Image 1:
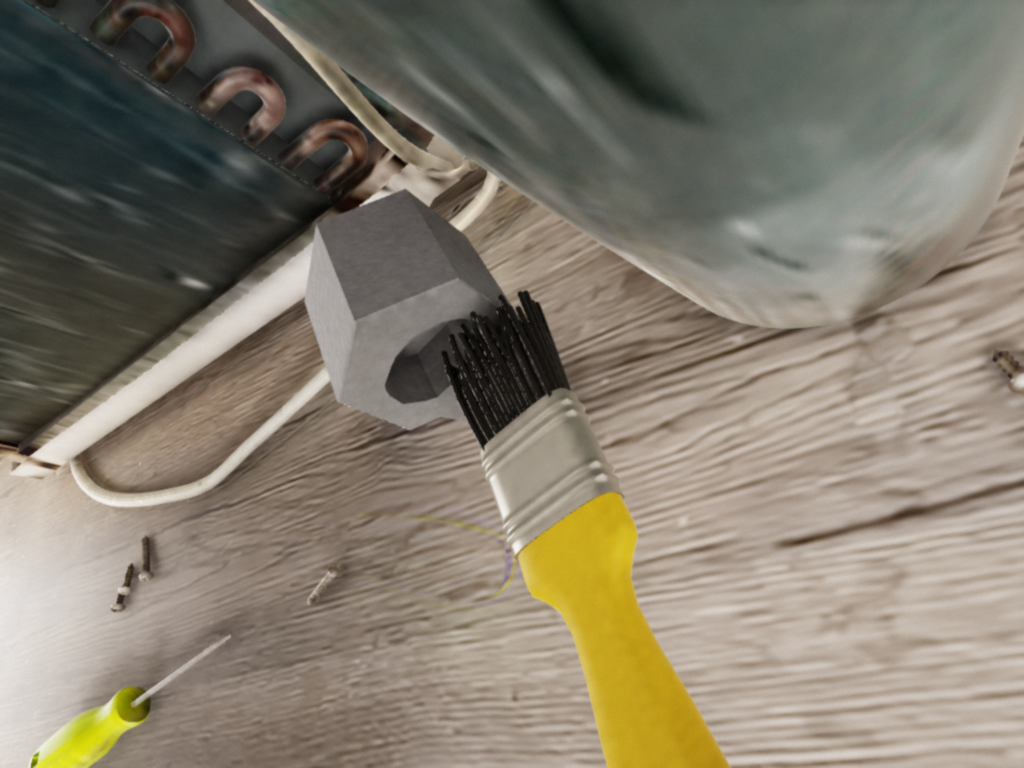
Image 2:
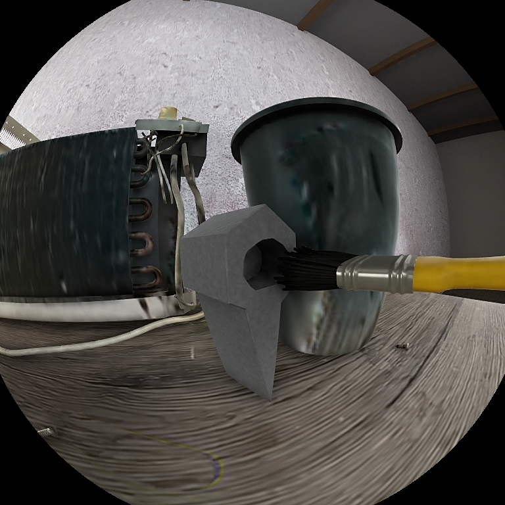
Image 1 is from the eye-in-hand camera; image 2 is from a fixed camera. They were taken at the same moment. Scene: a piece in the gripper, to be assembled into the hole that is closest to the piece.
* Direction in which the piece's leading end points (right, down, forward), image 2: [-0.61, 0.02, 0.79]
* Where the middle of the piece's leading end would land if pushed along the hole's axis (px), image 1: (486, 326)

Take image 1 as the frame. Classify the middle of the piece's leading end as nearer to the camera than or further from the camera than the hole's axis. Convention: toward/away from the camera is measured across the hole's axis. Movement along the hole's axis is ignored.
Nearer

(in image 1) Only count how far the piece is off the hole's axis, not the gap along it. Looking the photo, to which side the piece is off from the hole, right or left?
Right

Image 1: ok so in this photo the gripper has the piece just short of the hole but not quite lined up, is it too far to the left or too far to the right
too far to the right

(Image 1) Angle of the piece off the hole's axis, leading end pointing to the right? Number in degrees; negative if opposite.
6

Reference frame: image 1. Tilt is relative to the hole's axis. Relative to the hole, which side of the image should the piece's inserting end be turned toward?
Left
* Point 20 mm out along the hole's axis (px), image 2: (309, 265)
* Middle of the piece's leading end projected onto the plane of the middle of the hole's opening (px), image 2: (290, 267)
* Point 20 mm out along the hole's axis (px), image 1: (459, 418)
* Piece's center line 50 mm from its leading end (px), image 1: (555, 497)
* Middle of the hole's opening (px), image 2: (268, 262)
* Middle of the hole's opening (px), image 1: (432, 362)
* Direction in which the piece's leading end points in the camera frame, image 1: [-0.30, -0.73, 0.61]
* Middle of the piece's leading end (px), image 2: (292, 267)
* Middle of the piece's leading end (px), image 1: (488, 330)

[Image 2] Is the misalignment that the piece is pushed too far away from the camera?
Yes

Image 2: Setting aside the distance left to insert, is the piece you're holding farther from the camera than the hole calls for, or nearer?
Farther
